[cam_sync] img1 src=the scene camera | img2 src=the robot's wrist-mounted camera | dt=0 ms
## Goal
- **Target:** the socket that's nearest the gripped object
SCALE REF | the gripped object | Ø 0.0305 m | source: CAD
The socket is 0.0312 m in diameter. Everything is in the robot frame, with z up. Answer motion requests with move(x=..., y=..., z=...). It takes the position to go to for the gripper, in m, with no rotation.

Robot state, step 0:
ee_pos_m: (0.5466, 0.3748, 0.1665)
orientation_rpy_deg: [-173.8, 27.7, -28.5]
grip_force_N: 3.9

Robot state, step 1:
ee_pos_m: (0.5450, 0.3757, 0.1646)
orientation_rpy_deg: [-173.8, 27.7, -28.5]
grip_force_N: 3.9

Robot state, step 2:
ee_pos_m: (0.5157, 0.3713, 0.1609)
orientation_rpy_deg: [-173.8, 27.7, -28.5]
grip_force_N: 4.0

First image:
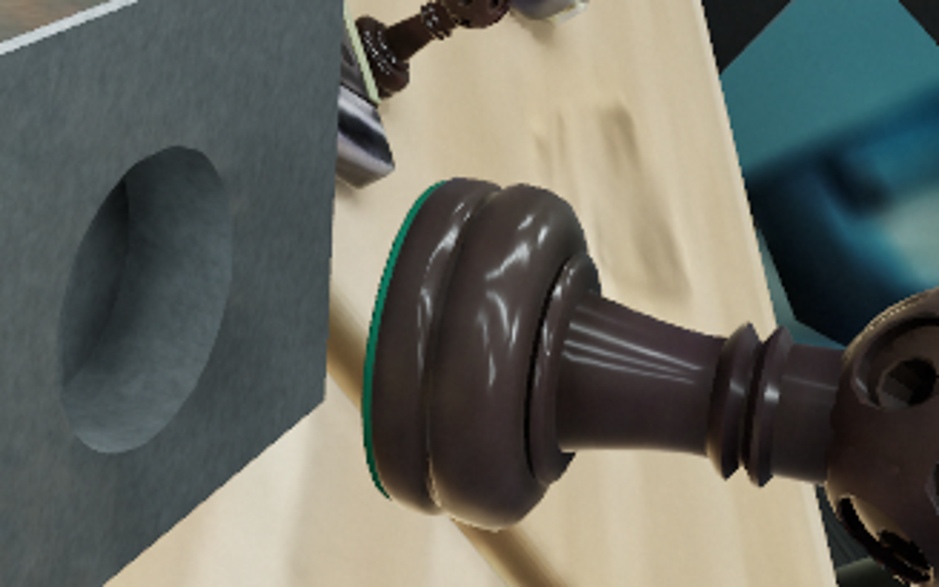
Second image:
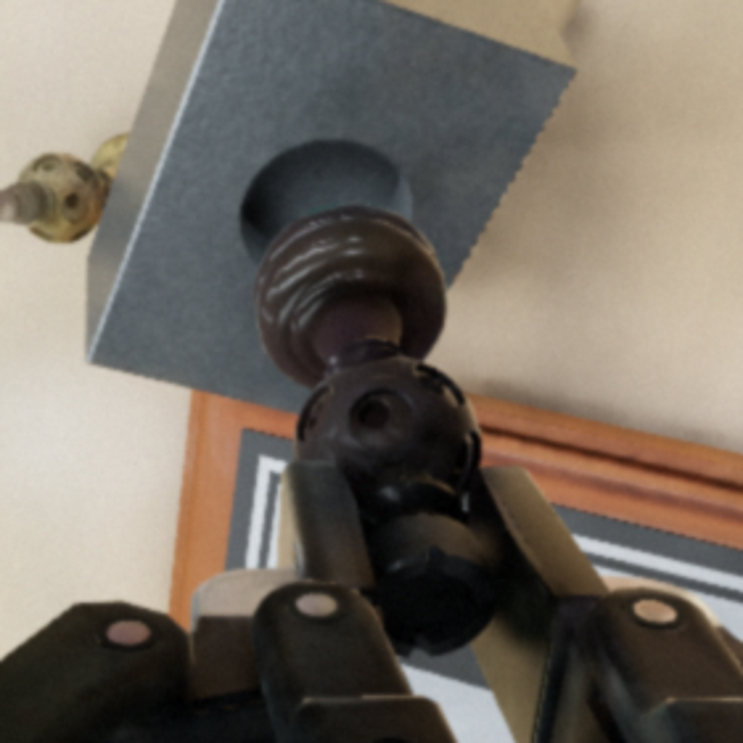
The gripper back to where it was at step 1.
move(x=0.5450, y=0.3757, z=0.1646)
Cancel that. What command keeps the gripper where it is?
move(x=0.5157, y=0.3713, z=0.1609)
